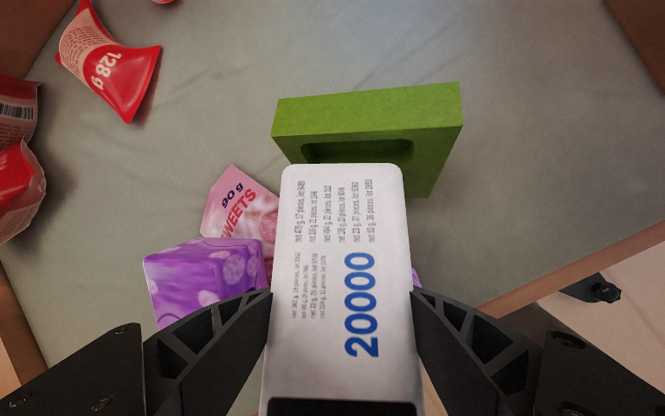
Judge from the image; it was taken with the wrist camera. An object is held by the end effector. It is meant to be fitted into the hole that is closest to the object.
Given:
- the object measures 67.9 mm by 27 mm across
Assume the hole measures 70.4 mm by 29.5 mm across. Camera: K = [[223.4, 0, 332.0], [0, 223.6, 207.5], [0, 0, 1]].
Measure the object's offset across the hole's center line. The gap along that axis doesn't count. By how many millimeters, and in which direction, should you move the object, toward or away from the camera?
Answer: 5 mm away from the camera
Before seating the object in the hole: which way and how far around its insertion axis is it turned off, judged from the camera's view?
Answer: clockwise 10°
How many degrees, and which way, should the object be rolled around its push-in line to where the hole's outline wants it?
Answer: 10° counterclockwise.
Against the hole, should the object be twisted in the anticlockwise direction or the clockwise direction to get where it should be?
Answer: anticlockwise
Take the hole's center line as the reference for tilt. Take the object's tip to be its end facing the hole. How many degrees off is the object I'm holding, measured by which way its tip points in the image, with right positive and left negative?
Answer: -5°
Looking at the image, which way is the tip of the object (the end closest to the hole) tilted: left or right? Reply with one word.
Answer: left
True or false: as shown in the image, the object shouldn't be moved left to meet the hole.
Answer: True
